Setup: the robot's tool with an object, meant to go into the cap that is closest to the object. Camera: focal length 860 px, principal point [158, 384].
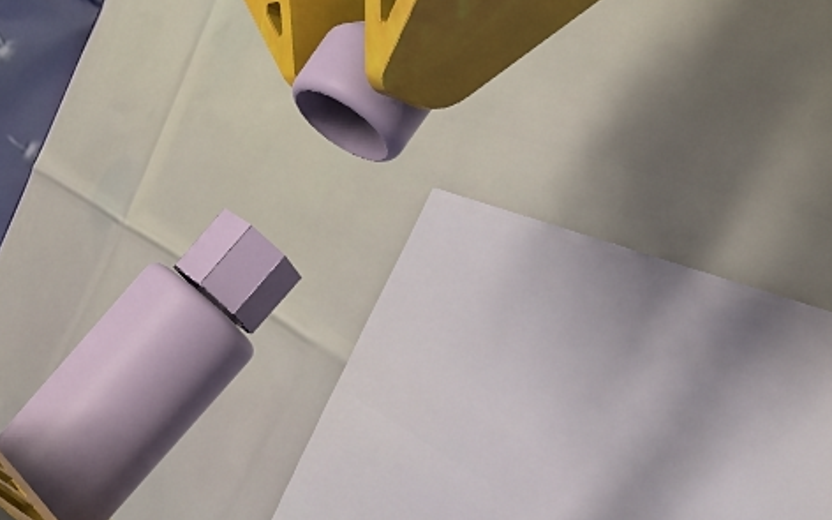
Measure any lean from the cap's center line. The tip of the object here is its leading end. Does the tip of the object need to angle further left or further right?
Further left
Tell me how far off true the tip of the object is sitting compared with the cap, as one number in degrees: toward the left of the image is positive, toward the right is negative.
-6°
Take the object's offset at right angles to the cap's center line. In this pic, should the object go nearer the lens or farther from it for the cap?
Farther
